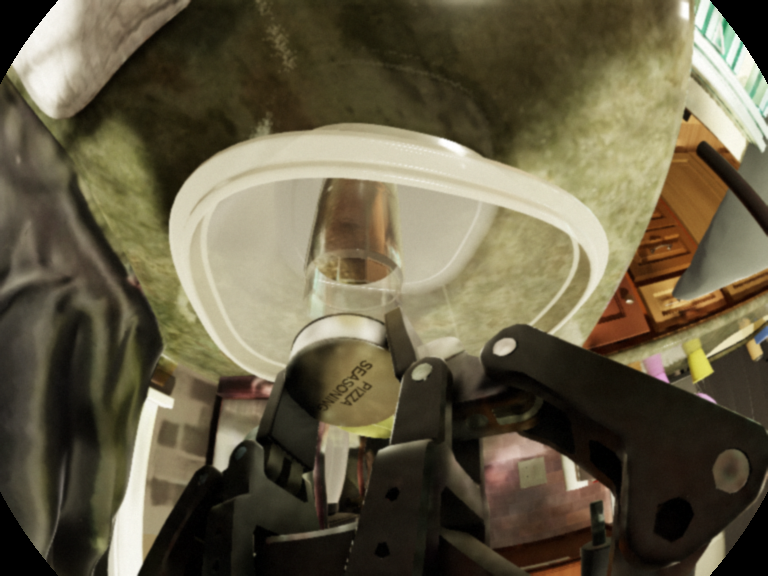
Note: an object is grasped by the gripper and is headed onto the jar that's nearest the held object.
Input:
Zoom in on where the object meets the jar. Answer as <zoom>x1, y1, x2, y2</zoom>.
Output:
<zoom>300, 240, 480, 420</zoom>
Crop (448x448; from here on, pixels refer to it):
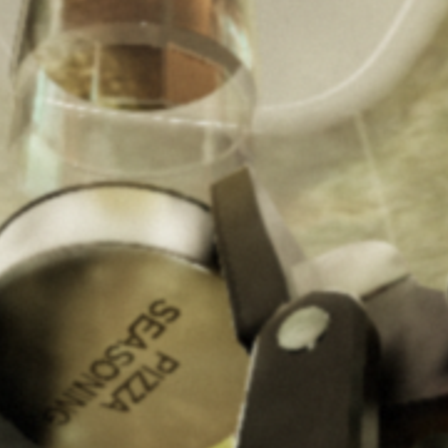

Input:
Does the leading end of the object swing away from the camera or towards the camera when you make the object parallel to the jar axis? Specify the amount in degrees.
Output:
28° towards

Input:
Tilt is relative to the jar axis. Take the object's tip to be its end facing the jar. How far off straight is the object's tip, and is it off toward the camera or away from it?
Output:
28°, away from the camera

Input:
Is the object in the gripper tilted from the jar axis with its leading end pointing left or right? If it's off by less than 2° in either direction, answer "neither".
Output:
neither

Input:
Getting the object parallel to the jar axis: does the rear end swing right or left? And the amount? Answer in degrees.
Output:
1° right

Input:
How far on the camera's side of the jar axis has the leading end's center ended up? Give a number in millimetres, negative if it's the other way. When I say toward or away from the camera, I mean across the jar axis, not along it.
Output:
-9.9

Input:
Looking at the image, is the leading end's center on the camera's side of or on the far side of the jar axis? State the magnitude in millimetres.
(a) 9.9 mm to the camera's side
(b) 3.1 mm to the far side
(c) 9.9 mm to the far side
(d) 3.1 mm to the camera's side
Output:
c

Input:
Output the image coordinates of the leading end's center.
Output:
(122, 305)

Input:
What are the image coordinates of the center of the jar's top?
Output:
(130, 174)

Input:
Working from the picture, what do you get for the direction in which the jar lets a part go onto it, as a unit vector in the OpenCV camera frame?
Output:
[-0.02, -0.80, 0.60]

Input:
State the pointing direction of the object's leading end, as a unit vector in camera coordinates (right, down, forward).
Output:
[-0.06, -0.43, 0.90]

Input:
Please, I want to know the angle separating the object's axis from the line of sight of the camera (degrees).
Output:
40

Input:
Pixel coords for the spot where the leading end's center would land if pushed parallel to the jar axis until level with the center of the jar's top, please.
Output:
(126, 207)

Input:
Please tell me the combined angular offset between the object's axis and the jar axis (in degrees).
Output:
28
